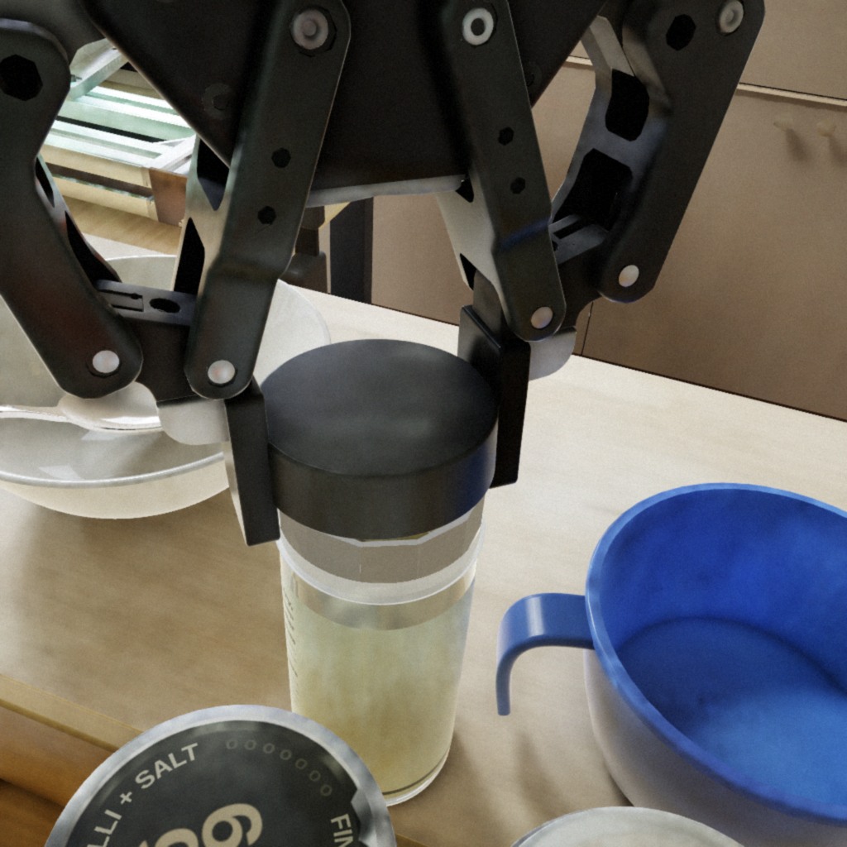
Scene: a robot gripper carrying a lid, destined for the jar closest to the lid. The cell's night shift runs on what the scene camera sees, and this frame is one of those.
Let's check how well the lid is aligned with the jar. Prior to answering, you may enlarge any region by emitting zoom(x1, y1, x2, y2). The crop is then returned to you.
zoom(190, 310, 560, 680)
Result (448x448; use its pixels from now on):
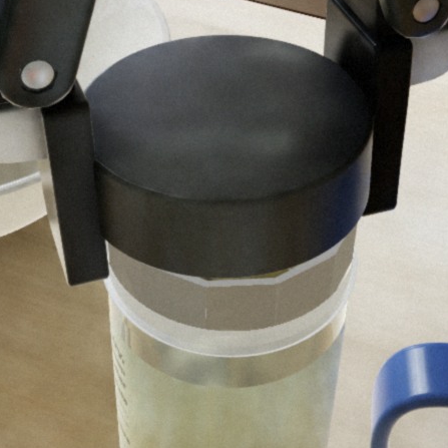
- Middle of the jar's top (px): [232, 193]
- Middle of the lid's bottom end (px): [226, 179]
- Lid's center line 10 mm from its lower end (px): [225, 133]
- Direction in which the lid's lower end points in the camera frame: [-0.02, 0.82, 0.58]
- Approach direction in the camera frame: [-0.06, 0.77, 0.63]
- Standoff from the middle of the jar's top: 2 mm
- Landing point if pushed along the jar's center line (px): [225, 187]
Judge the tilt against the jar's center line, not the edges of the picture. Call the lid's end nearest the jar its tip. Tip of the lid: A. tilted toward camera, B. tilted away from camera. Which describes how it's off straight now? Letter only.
A
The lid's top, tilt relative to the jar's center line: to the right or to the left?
Left
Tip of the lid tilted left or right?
Right
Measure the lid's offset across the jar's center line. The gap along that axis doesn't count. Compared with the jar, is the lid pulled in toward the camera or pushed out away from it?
Pushed out
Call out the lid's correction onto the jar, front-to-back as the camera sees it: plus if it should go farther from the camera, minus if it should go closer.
-2 mm
